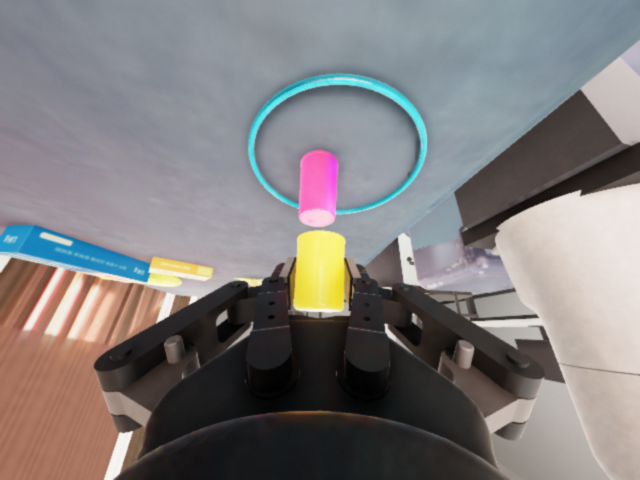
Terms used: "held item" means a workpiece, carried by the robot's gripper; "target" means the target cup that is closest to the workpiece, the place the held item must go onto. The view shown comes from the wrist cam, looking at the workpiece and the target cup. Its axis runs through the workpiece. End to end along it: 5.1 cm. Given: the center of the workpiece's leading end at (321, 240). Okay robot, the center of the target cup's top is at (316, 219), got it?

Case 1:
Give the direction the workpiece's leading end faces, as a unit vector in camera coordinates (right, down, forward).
[0.04, -0.92, 0.39]
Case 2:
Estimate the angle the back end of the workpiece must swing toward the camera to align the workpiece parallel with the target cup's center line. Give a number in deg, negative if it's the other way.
1
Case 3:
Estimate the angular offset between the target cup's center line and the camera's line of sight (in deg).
60 degrees
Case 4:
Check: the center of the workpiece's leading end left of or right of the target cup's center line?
right
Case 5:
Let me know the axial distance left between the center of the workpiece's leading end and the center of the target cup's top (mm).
14.2 mm
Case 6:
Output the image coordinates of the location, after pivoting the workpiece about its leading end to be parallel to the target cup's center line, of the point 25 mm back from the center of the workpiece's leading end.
(320, 272)
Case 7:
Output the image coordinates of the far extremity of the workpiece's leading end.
(320, 249)
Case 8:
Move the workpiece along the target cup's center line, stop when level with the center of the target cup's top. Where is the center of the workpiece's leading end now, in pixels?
(321, 224)
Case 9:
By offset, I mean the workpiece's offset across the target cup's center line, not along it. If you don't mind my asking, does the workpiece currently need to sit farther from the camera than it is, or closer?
closer
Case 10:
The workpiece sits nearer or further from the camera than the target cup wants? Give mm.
Further, 8.1 mm.
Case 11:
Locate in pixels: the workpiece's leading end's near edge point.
(321, 230)
